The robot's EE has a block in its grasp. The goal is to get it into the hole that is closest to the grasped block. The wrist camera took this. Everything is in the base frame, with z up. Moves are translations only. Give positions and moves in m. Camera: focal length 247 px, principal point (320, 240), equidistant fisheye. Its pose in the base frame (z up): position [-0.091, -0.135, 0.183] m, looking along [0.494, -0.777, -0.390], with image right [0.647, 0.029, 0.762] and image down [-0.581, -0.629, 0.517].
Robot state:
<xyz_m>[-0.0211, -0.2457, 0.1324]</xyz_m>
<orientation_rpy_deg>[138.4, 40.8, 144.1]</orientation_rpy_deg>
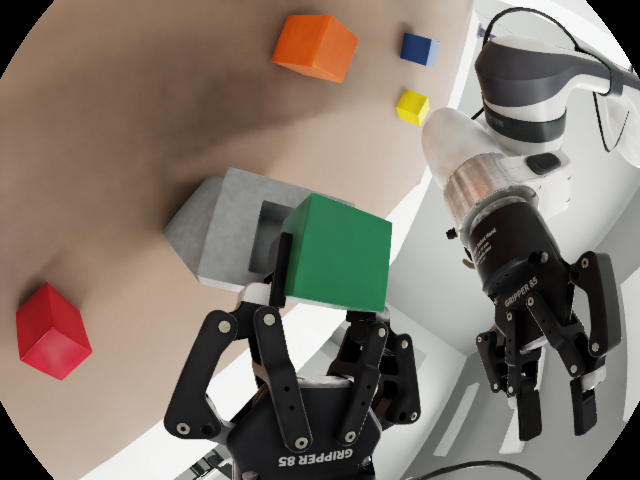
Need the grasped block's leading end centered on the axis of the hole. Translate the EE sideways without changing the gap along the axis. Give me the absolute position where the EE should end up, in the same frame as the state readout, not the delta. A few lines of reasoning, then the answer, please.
Now at [-0.0211, -0.2457, 0.1324]
Move by [0.0038, 0.0092, -0.0173]
x: -0.0211 + 0.0038 = -0.0173
y: -0.2457 + 0.0092 = -0.2365
z: 0.1324 - 0.0173 = 0.1151
Final answer: [-0.0173, -0.2365, 0.1151]
